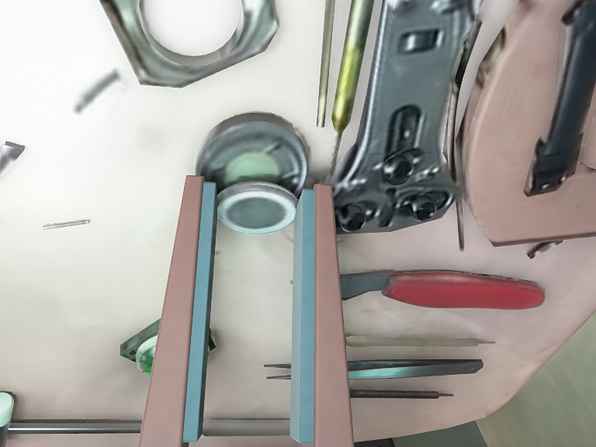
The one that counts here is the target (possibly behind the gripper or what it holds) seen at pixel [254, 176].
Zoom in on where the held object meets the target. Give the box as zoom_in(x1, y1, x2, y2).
zoom_in(120, 50, 370, 300)
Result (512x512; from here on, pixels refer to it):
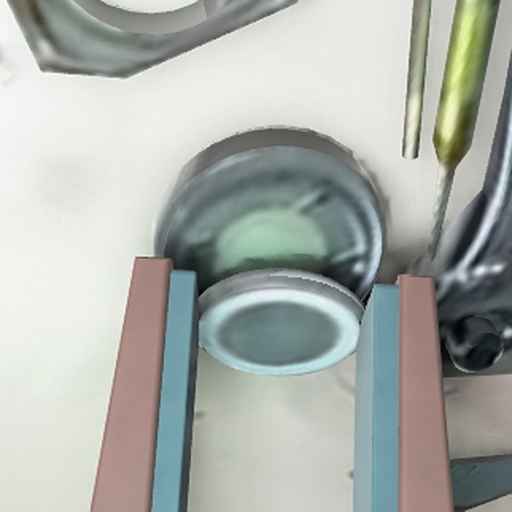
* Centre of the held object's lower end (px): (280,316)
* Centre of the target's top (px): (274,258)
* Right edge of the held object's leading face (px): (367,311)
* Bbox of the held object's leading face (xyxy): [192, 264, 367, 362]
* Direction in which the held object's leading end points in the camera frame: [-0.02, -0.84, 0.54]
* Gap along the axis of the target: 4.6 mm
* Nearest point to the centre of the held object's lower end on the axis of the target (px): (279,278)
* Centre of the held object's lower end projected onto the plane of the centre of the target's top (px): (274,296)
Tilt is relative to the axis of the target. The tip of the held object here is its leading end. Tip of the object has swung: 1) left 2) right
2
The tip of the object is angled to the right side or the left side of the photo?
It is angled to the right side.
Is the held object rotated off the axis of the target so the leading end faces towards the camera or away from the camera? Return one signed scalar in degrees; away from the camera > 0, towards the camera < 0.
-14
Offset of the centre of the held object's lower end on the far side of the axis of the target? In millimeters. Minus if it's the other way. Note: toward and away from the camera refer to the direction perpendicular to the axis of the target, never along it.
6.5
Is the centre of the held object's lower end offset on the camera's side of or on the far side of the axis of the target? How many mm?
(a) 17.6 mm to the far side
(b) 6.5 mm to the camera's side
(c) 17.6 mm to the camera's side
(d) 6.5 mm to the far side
d
